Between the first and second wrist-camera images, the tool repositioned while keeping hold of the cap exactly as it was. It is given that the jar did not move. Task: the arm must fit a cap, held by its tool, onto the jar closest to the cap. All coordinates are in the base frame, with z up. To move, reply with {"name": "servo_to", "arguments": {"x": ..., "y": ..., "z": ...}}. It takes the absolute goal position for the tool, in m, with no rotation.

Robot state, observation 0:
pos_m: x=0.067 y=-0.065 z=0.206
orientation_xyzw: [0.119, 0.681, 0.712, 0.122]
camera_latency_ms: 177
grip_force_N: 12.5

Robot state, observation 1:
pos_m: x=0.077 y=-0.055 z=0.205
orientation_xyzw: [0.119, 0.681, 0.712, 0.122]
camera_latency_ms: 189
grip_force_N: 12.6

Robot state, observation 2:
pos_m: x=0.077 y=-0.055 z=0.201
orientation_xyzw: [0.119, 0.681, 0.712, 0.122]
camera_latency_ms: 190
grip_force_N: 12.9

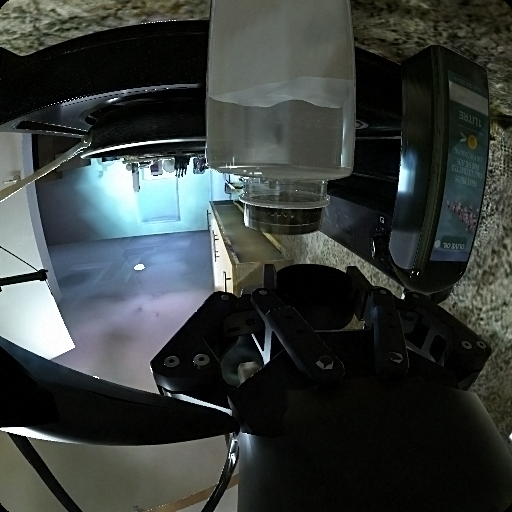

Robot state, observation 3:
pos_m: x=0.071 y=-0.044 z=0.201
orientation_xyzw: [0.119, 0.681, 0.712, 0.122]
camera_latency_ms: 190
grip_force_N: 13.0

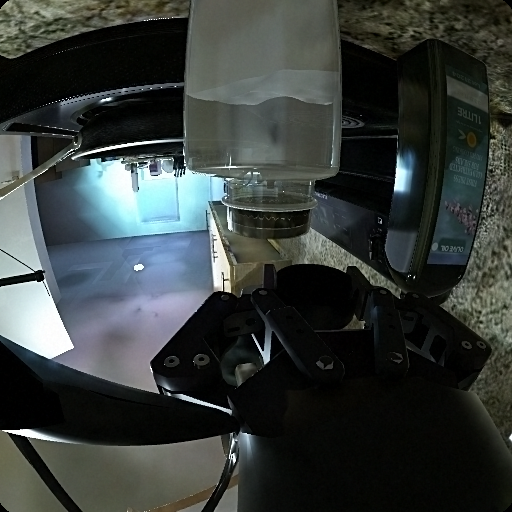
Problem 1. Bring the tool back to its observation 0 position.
{"name": "servo_to", "arguments": {"x": 0.067, "y": -0.065, "z": 0.206}}

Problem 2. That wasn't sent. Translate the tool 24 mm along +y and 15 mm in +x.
{"name": "servo_to", "arguments": {"x": 0.086, "y": -0.020, "z": 0.201}}
